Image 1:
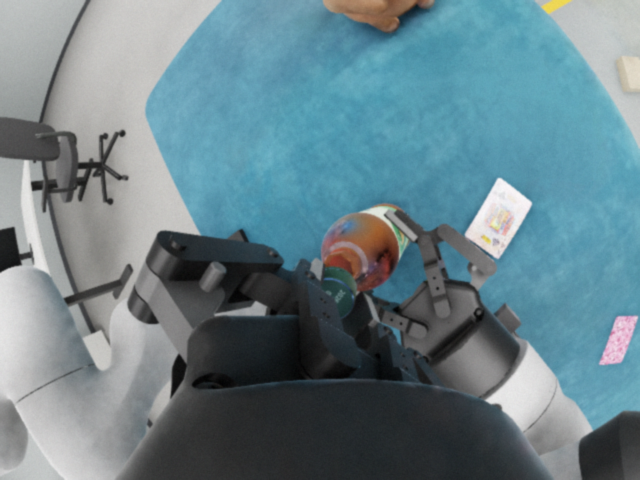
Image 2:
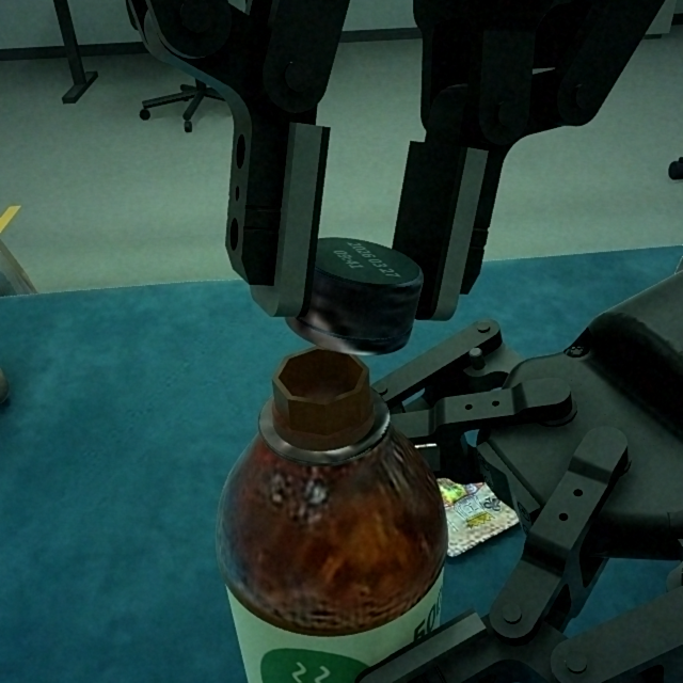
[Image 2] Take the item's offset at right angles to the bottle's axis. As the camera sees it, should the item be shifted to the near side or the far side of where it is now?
the far side
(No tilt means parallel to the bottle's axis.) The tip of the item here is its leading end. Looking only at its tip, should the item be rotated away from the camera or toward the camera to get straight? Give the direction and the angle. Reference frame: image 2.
Away from the camera, 7°
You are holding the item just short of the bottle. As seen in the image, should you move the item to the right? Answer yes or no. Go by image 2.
No
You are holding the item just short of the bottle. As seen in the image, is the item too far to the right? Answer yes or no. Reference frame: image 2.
Yes
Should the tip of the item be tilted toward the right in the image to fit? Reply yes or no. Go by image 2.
yes
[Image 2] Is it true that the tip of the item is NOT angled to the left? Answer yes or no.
no
